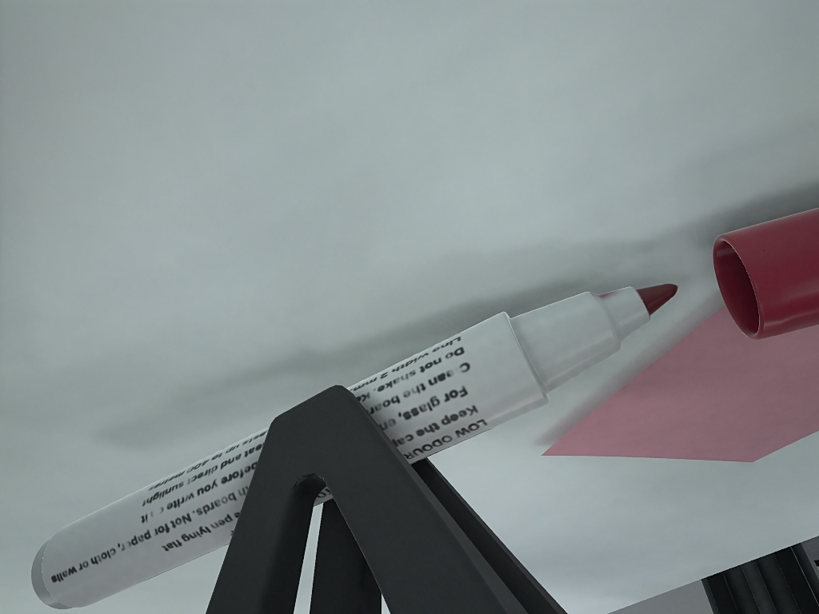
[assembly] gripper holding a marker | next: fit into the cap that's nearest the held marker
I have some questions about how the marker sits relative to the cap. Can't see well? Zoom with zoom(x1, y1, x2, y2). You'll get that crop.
zoom(449, 100, 819, 470)
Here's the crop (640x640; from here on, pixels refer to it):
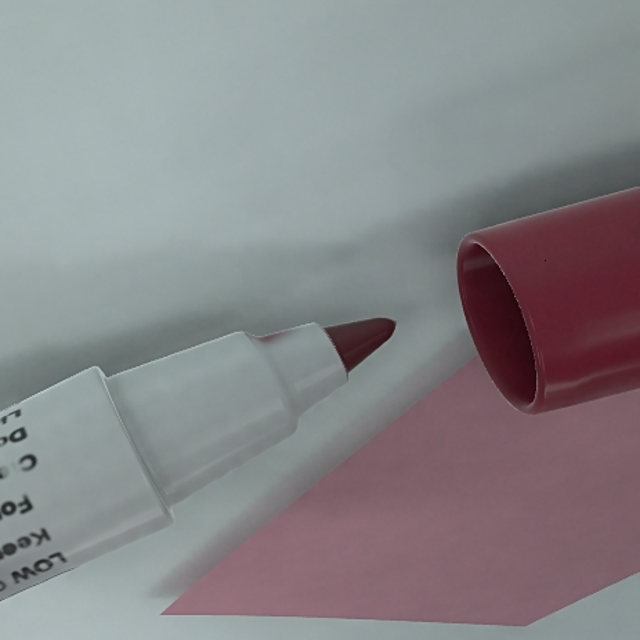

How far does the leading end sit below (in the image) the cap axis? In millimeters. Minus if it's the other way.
-2.4

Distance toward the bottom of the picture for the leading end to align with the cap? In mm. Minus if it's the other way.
2.4

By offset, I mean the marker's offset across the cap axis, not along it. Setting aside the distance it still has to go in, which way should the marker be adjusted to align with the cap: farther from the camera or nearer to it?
Nearer

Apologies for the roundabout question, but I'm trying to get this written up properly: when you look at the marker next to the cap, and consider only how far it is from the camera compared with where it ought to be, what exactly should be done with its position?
Move it closer to the camera

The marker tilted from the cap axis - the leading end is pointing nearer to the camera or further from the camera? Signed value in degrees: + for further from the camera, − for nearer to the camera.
3

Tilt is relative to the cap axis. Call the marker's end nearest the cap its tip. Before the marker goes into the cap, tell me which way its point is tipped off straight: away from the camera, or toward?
Away

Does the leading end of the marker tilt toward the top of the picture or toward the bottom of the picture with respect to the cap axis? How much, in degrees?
up, 10°

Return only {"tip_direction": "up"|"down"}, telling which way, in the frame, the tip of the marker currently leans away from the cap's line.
{"tip_direction": "up"}

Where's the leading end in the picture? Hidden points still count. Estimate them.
(397, 321)

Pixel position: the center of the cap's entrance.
(494, 324)

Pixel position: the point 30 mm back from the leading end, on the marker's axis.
(88, 465)

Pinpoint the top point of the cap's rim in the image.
(466, 245)

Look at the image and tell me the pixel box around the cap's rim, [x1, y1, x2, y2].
[459, 244, 535, 405]

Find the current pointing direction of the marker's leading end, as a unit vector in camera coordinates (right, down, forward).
[0.87, -0.45, -0.21]

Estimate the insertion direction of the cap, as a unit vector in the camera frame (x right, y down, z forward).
[0.92, -0.28, -0.28]

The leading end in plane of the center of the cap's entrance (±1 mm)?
no

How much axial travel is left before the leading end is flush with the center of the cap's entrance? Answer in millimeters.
6.1 mm

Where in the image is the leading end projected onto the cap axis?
(415, 345)

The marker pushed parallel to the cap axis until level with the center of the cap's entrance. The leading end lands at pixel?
(472, 300)

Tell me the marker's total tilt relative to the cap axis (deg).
11°
